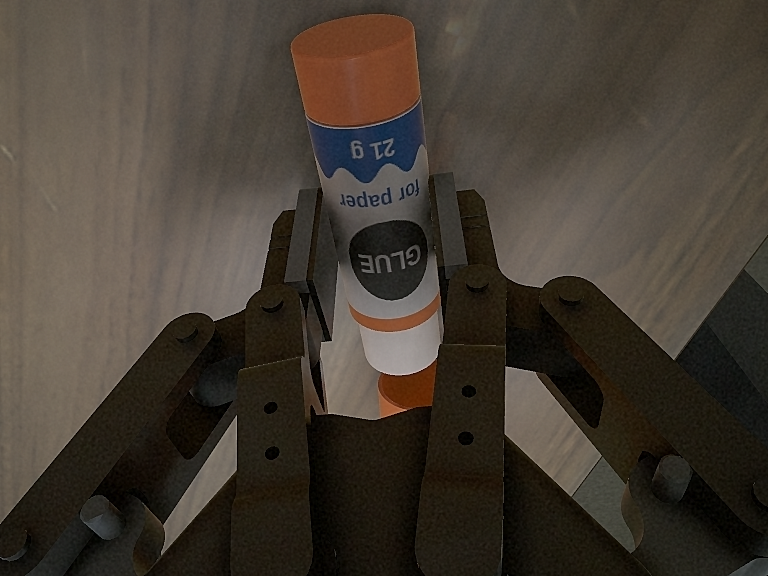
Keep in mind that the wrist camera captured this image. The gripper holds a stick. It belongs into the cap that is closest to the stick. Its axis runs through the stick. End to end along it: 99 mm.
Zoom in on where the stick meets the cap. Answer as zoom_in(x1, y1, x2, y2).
zoom_in(270, 40, 660, 430)
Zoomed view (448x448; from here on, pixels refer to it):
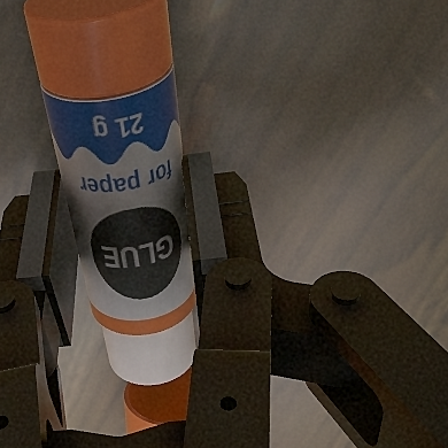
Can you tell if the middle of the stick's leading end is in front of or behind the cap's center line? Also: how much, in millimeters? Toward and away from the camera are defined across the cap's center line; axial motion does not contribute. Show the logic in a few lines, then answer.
Leading end at (152, 352), cap at (172, 393)
Gap along the axis ≈ 13.3 mm
Pushed straight in, it lands at (153, 389)
Its miss has a component of 4.0 px away from the viewer
Scale that way ≈ 2.22 px/mm
Offset = 4.0 / 2.22 = 1.8 mm
Final answer: 1.8 mm behind
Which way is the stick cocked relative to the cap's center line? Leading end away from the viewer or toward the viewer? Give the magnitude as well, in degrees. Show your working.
If it were straight, the stick would be seen about 54° from end-on
It's seen about 45° from end-on
Its tail end leans 54 - 45 = 9° toward the viewer, so its leading end points away from the viewer
Final answer: 9° away
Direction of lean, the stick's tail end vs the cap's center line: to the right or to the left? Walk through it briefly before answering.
Leading end at (152, 352)
50 mm back along its center line: (128, 204)
If it were straight, that would be at (146, 188)
The difference has a component of 18.1 px to the left
At about 4.14 px/mm, that's 18.1 / 4.14 = 4.4 mm
Its tail end leans asin(4.4 / 50) = 5° that way, so its leading end points to the right
Final answer: left
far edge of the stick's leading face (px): (151, 322)
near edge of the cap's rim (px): (173, 423)
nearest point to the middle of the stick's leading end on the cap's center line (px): (171, 355)
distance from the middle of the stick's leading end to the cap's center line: 5.6 mm
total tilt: 10°
